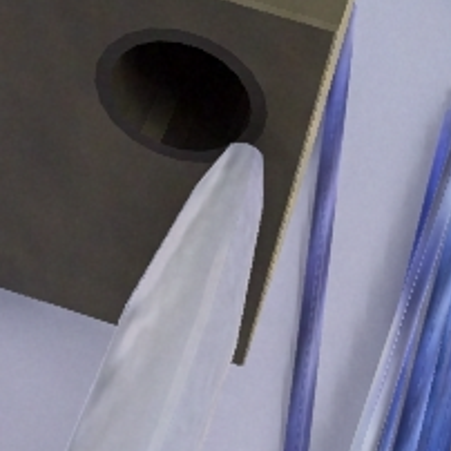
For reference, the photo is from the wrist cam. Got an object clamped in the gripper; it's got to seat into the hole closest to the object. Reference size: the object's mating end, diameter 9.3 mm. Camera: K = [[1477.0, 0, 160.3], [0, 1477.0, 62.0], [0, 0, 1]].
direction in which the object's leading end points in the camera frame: [0.32, -0.73, 0.60]
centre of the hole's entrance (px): (179, 97)
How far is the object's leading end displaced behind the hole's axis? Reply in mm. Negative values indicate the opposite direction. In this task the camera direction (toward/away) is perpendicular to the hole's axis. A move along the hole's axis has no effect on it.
3
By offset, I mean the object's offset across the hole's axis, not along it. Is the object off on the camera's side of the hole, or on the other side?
the other side
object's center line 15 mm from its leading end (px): (191, 297)
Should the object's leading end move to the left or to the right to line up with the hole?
left
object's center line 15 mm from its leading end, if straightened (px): (198, 284)
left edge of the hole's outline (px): (111, 70)
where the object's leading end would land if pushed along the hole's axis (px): (247, 148)
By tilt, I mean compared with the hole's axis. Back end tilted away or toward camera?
away
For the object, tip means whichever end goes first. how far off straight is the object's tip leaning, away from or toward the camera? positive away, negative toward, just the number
-8°
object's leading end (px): (245, 154)
